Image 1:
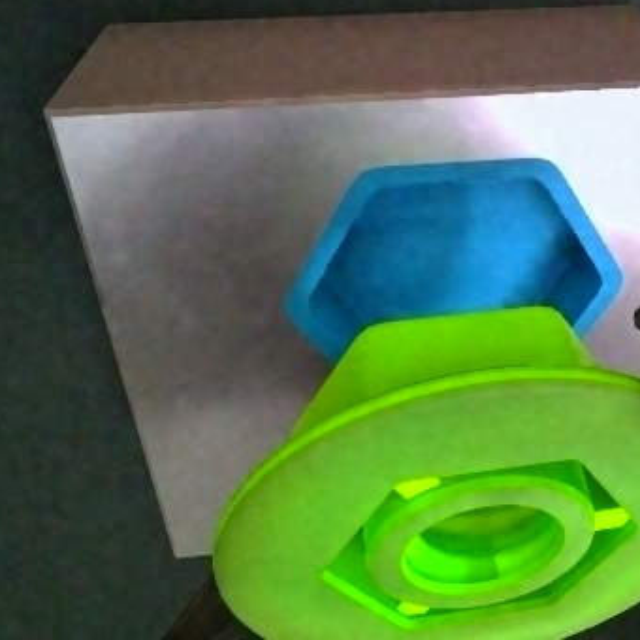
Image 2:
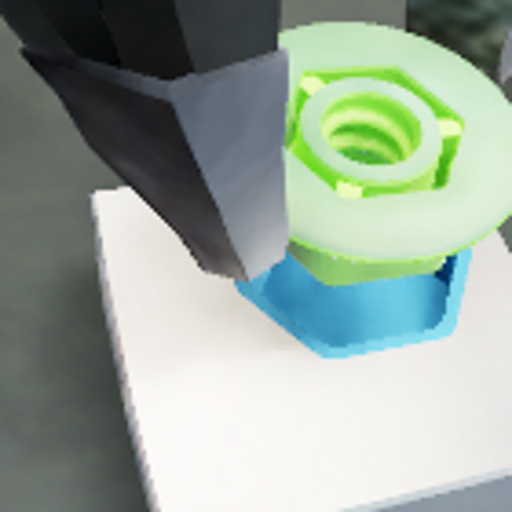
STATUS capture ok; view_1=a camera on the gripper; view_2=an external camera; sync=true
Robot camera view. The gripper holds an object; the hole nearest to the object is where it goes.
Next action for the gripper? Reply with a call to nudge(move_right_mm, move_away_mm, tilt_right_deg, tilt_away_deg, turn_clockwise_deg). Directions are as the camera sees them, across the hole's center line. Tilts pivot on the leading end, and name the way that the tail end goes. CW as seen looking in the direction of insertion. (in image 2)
nudge(0.7, 2.5, -4, 6, 0)
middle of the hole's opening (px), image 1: (458,294)
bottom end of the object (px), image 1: (458,413)
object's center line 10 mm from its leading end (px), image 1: (479,526)
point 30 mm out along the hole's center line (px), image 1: (513,591)
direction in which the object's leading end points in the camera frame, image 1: [-0.17, -0.61, 0.78]
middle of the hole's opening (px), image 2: (355,266)
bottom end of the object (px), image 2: (355,201)
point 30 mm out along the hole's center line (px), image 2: (376,67)
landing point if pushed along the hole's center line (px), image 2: (349,279)
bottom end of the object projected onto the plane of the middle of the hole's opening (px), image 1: (443,313)
